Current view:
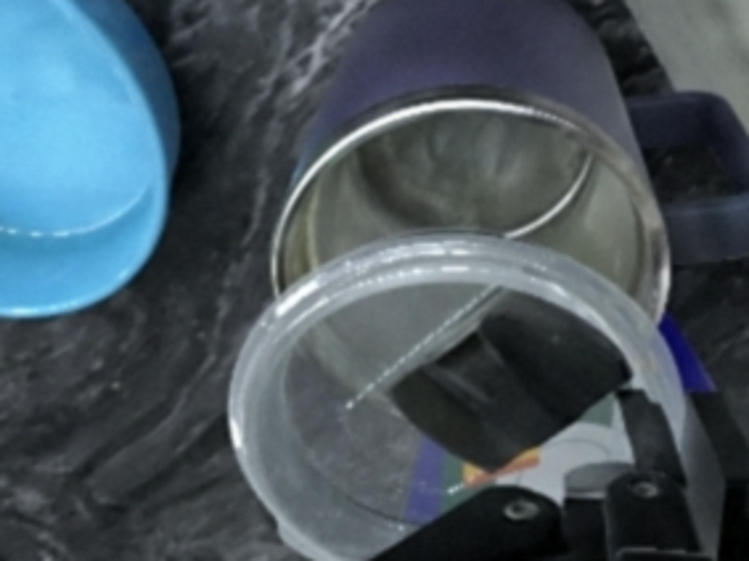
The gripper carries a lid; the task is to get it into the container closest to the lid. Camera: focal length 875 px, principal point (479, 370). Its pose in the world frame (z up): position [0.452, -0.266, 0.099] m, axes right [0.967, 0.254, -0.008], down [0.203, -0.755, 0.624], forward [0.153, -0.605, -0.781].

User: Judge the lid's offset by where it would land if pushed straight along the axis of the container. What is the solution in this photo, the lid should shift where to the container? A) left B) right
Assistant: B
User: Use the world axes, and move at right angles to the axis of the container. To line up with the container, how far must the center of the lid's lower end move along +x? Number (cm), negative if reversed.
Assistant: -0.03
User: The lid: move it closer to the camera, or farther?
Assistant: Closer
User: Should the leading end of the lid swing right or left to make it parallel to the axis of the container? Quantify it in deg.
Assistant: 0 degrees
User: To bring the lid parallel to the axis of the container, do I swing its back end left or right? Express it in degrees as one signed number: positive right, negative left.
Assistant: 0
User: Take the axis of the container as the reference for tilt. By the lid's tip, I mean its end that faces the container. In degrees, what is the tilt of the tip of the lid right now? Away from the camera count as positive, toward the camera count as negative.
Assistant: +2°
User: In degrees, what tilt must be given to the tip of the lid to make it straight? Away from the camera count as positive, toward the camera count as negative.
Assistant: -2°
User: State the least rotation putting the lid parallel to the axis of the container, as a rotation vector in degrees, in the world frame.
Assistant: [2, 1, 0]
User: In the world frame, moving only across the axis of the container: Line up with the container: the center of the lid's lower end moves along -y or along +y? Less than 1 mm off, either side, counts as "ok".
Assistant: +y
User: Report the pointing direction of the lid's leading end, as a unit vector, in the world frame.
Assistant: [0.01, -0.03, -1.00]
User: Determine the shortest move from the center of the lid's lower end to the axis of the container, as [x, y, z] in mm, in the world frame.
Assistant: [-0.3, 9.0, 0.0]
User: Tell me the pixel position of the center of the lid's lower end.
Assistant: (459, 393)
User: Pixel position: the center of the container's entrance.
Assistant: (470, 292)
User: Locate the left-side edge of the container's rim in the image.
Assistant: (284, 285)
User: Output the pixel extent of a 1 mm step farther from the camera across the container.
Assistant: 3.7
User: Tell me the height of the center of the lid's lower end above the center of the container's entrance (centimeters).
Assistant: 2.50
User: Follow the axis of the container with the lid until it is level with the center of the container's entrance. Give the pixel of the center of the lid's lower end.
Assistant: (461, 323)
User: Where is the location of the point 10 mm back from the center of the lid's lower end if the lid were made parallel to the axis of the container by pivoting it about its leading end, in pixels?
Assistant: (457, 425)
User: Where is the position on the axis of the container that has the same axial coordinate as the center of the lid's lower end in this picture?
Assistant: (468, 360)
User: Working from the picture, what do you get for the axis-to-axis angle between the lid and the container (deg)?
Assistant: 2
